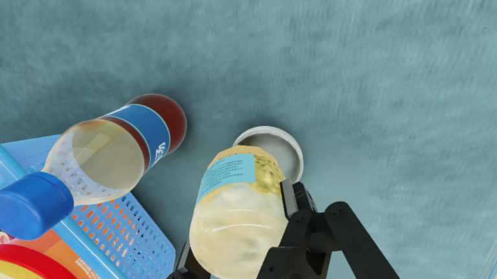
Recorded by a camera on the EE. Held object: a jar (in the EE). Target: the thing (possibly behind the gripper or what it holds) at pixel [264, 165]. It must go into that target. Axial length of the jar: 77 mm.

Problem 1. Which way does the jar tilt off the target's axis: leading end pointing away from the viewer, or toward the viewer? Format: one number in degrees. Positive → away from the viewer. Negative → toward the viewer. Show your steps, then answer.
If it were straight, the jar would be seen about 32° from end-on
It's seen about 34° from end-on
Its back end leans 34 - 32 = 2° away from the viewer, so its leading end points toward the viewer
Answer: -2
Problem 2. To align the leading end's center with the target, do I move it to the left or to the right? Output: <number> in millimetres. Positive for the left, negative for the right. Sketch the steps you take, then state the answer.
Leading end at (244, 178), target at (264, 165)
Gap along the axis ≈ 26.8 mm
Pushed straight in, it lands at (249, 163)
Its miss has a component of 15.6 px to the left
Scale that way ≈ 1.08 px/mm
Offset = 15.6 / 1.08 = 14.4 mm
Answer: -14.4
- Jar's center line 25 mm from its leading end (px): (244, 197)
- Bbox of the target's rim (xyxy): [230, 133, 300, 195]
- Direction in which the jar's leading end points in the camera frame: [-0.02, -0.44, 0.90]
